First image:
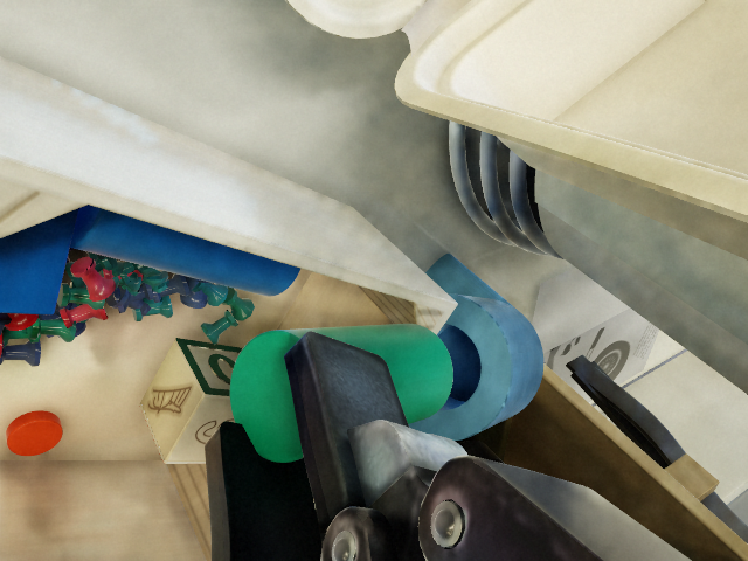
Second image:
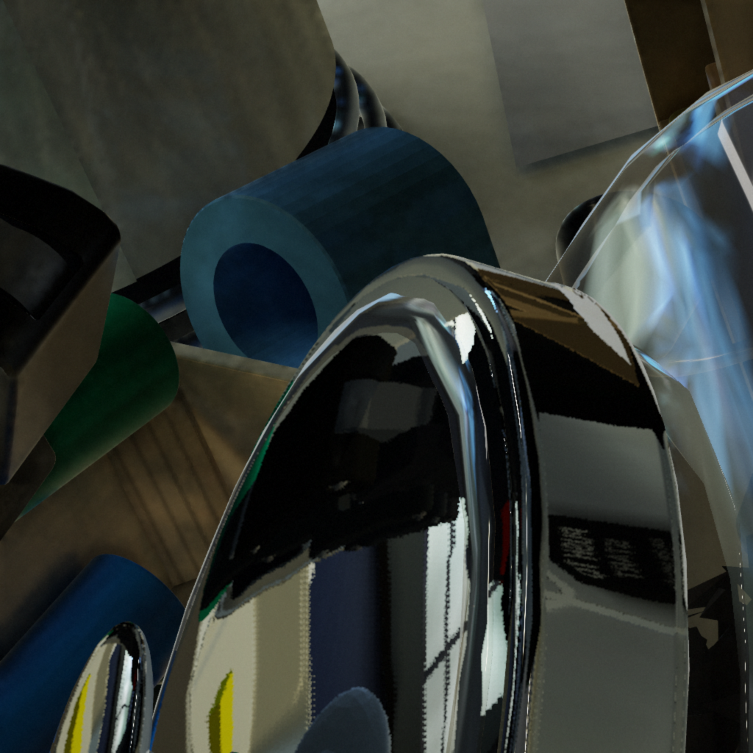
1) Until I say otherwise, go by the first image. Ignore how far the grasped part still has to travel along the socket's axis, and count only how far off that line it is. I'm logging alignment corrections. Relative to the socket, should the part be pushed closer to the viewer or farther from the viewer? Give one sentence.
It should be pushed farther from the viewer.

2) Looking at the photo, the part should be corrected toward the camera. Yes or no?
No

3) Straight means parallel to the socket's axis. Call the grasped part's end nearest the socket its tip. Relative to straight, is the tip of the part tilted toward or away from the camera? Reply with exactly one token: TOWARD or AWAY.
TOWARD

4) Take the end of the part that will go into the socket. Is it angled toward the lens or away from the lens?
Toward the lens

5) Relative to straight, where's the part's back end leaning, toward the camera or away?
It's leaning away from the camera.
